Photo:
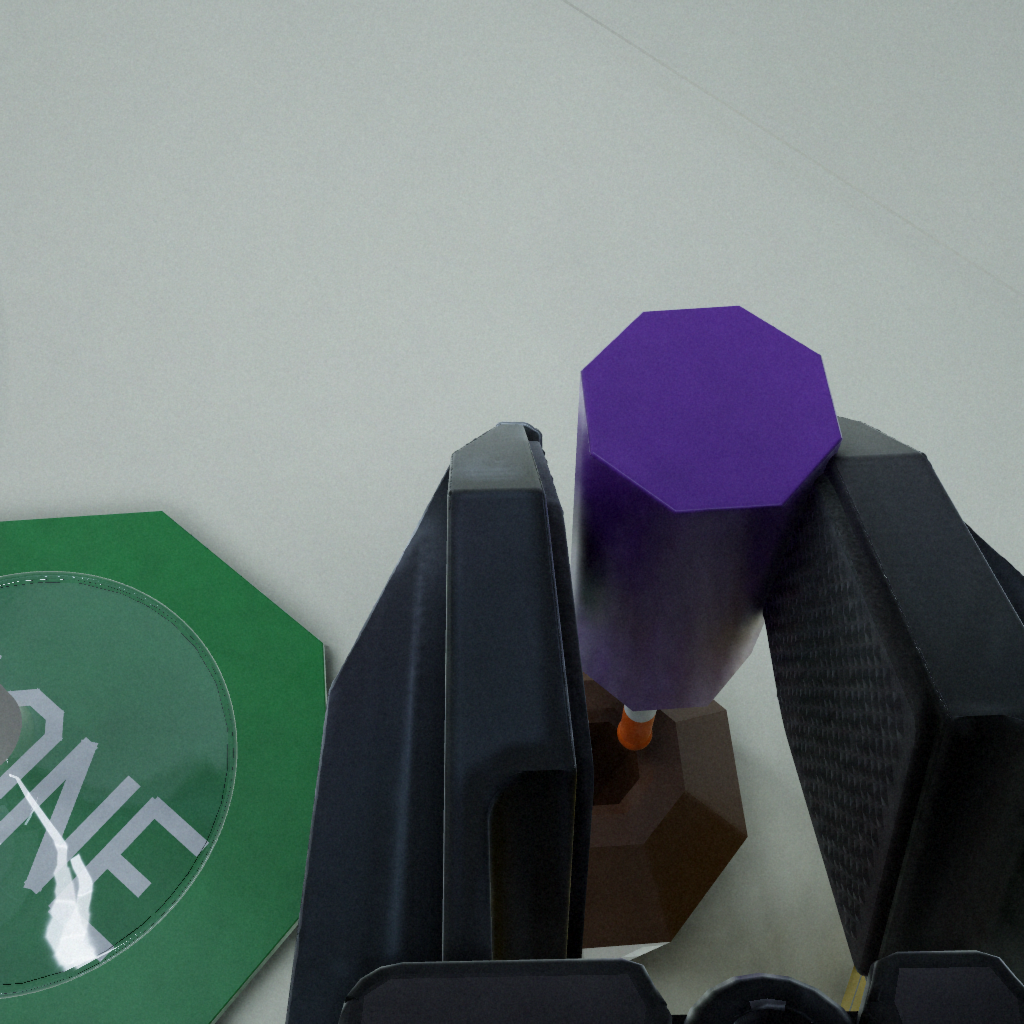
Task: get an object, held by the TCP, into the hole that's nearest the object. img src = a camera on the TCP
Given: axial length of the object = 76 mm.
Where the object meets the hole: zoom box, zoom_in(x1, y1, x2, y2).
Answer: zoom_in(490, 590, 760, 860)
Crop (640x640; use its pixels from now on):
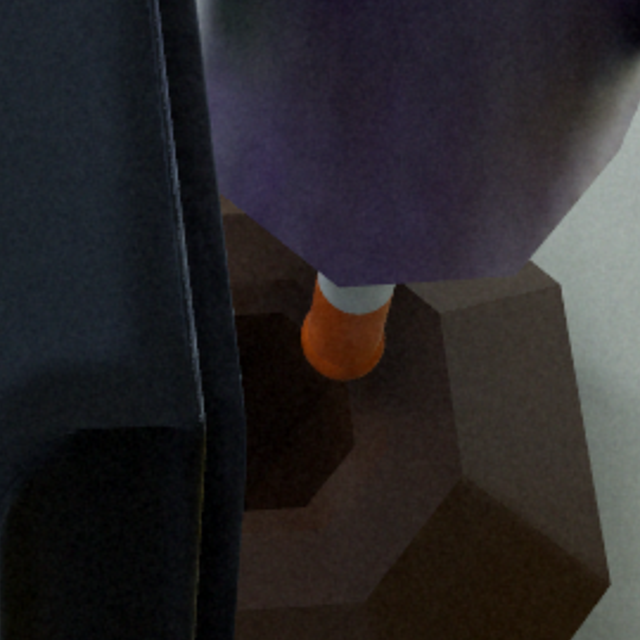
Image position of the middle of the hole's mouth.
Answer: (257, 404)
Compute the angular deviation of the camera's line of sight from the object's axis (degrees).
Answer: 19
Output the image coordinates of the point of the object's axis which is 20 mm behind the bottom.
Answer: (369, 220)
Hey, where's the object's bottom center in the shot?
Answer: (339, 351)
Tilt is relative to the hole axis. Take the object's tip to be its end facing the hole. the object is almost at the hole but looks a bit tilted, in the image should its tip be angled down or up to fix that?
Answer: its tip should be angled up.
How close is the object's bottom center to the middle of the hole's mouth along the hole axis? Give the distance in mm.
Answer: 1.4 mm
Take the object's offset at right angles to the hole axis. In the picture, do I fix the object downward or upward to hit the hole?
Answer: Fix it downward in the picture.
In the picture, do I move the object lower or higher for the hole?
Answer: Move it lower in the picture.
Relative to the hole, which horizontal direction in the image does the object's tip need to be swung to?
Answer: Left
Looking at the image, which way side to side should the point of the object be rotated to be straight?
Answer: Left
